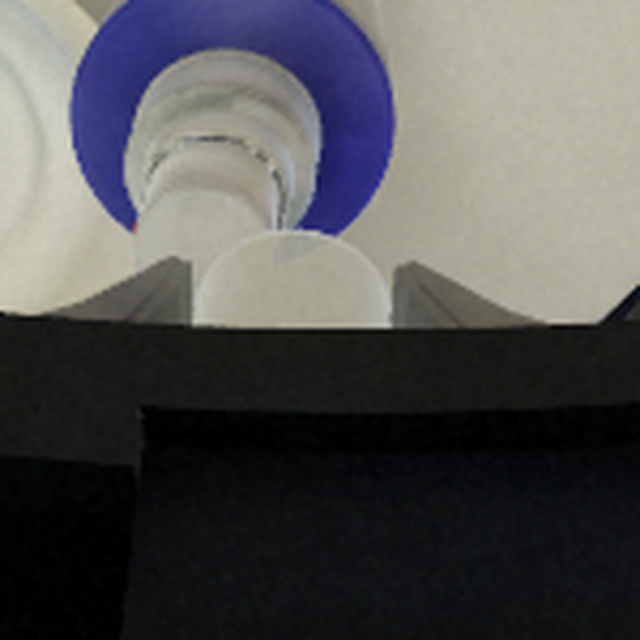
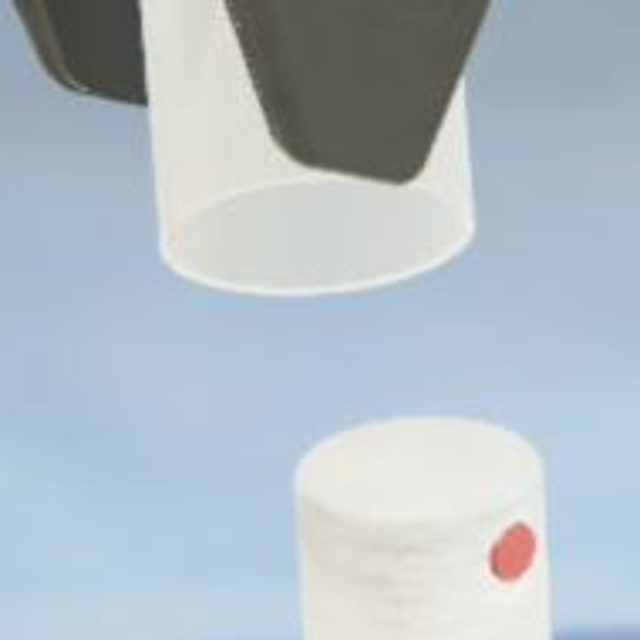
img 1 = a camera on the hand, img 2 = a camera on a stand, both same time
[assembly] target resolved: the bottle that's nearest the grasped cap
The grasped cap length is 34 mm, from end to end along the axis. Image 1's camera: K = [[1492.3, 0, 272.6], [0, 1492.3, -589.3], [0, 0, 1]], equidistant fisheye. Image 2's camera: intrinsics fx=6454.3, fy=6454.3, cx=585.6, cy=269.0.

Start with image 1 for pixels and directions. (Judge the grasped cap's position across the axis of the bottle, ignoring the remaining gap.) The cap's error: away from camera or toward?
Away from the camera.
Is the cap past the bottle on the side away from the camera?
Yes
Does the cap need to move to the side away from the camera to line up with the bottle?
No
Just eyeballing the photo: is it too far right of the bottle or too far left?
It's too far right.
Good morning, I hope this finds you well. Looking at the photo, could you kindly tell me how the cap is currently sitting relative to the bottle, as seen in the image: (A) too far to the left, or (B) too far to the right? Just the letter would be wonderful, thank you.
B
